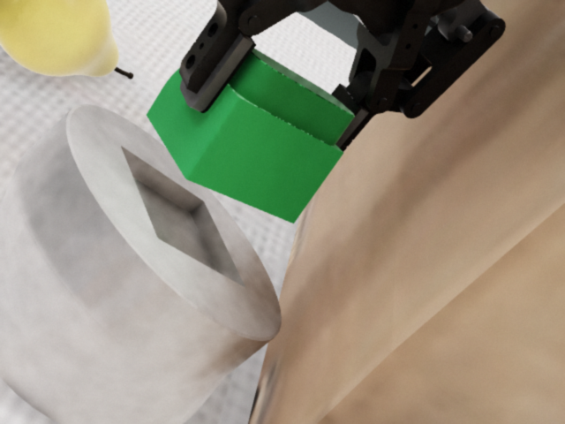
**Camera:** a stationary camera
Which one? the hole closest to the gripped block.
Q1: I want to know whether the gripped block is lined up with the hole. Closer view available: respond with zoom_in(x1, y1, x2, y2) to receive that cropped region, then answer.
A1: zoom_in(40, 0, 360, 320)
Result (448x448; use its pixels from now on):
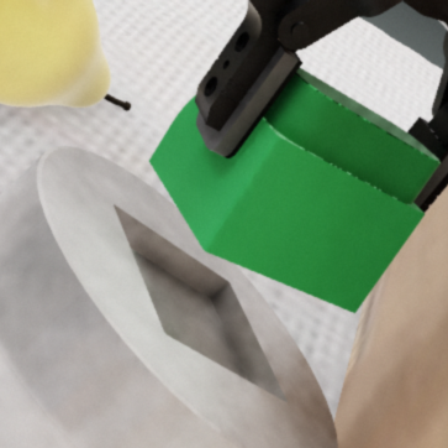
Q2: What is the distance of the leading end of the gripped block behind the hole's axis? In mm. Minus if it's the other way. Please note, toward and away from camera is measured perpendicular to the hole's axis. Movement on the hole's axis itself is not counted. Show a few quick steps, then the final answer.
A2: Leading end at (251, 236), hole at (201, 304)
Gap along the axis ≈ 28.0 mm
Pushed straight in, it lands at (190, 289)
Its miss has a component of 2.1 px away from the viewer
Scale that way ≈ 0.9 px/mm
Offset = 2.1 / 0.9 = 2.3 mm
Answer: +2.3
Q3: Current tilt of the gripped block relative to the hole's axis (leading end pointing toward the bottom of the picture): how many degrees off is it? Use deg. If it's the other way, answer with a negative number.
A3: +15
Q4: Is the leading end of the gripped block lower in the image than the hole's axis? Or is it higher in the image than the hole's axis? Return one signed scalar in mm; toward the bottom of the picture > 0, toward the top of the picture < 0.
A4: -6.3
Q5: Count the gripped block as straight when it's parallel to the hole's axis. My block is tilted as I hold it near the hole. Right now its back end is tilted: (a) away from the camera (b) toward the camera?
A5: b
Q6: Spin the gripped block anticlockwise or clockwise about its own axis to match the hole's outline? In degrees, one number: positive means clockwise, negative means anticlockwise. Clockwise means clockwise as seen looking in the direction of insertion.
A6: -6
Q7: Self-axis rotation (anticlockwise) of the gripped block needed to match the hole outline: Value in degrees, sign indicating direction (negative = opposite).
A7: +6
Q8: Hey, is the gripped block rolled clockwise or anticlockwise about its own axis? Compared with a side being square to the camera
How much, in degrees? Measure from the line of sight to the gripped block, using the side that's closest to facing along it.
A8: anticlockwise, 33°
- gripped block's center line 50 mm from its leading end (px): (333, 109)
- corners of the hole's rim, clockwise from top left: (112, 203), (229, 282), (288, 403), (164, 333)
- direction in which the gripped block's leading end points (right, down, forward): [-0.55, 0.79, 0.26]
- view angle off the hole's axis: 72°
